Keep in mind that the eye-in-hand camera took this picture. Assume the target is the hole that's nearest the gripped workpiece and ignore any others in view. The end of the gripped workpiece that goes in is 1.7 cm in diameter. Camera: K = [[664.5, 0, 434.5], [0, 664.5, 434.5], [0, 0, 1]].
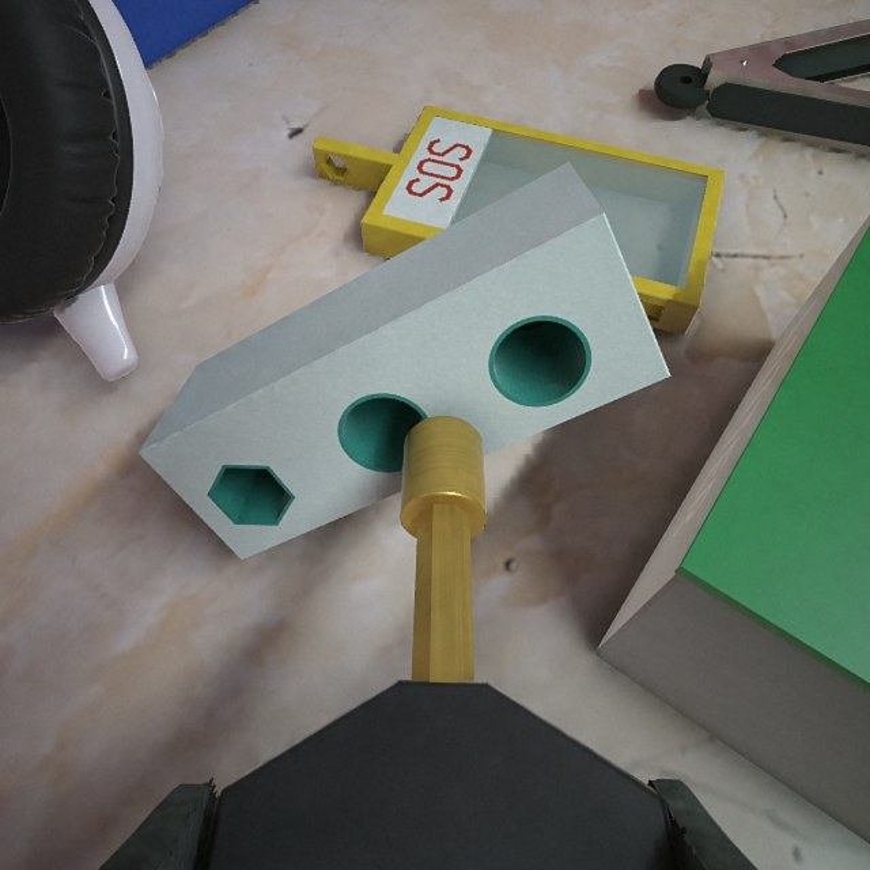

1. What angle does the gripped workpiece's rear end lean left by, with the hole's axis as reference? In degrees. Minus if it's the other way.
-1
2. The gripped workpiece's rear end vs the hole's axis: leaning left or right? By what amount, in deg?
1° right
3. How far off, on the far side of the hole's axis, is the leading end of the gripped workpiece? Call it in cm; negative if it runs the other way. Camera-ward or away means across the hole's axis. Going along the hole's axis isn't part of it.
-0.13
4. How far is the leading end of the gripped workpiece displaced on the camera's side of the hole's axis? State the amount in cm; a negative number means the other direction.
+0.13
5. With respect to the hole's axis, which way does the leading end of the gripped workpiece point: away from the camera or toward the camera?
Toward
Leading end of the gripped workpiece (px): (443, 439)
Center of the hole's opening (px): (385, 434)
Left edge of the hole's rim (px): (342, 431)
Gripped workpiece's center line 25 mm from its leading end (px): (443, 533)
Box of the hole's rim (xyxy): [342, 397, 428, 468]
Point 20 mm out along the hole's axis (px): (377, 490)
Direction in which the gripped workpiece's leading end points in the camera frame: [0.01, -0.72, 0.70]
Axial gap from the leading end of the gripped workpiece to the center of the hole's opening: 0.20 cm
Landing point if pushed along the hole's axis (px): (443, 434)
